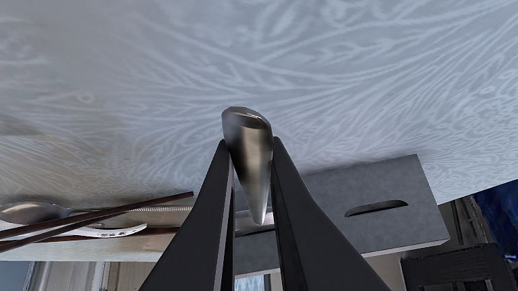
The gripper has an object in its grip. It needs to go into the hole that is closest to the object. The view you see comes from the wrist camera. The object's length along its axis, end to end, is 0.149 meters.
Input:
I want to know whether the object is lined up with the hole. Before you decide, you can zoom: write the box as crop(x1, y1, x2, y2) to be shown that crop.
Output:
crop(150, 81, 360, 291)
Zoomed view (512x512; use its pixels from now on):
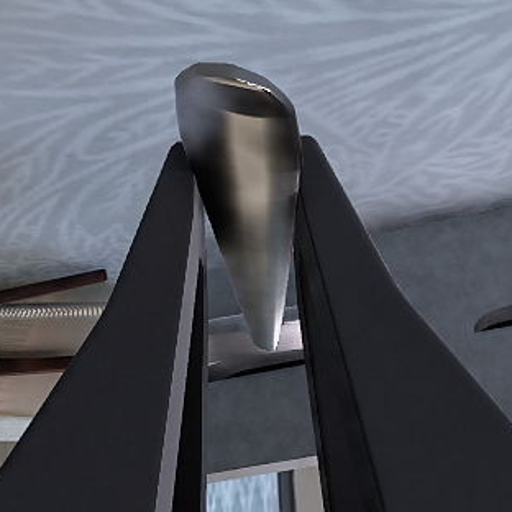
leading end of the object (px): (263, 354)
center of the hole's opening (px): (266, 361)
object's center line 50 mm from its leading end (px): (259, 320)
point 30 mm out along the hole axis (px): (240, 337)
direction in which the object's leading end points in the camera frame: [0.02, 0.38, 0.93]
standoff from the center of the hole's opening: 0.7 cm
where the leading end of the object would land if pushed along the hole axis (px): (269, 359)
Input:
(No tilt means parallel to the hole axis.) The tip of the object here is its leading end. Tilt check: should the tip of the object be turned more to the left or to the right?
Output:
right
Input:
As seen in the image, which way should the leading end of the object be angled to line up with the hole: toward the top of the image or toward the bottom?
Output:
bottom
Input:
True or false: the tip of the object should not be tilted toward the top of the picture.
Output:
True
